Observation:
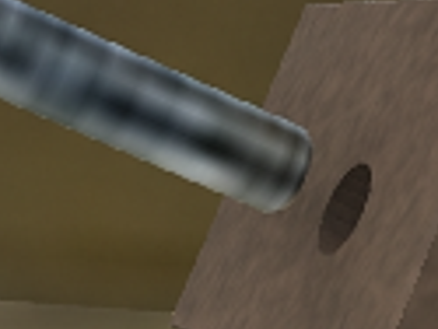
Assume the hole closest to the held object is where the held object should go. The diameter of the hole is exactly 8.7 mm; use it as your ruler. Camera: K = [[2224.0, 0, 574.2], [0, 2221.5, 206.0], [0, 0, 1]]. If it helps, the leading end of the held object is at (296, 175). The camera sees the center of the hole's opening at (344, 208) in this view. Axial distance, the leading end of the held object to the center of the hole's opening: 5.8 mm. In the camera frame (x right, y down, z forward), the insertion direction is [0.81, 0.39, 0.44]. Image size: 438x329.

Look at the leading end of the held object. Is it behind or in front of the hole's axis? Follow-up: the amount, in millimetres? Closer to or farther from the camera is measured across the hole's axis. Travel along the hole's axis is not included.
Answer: In front, 1 mm
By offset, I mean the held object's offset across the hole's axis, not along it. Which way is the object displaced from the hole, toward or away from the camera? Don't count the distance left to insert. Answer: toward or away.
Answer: toward
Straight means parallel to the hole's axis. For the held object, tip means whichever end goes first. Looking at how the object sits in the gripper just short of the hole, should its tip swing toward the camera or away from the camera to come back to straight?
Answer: Its tip should swing 4° away from the camera.
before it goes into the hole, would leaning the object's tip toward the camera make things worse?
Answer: yes
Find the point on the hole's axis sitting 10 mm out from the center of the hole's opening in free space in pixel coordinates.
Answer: (243, 162)
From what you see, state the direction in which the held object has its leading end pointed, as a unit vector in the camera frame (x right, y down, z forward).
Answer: [0.84, 0.38, 0.38]
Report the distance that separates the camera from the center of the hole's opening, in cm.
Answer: 19.4 cm
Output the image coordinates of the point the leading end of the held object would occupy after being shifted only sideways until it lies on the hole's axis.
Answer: (286, 182)
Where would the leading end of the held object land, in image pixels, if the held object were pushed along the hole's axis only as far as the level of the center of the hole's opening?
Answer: (354, 202)
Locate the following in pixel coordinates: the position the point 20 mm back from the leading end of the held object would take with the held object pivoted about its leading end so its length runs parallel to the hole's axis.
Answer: (82, 77)
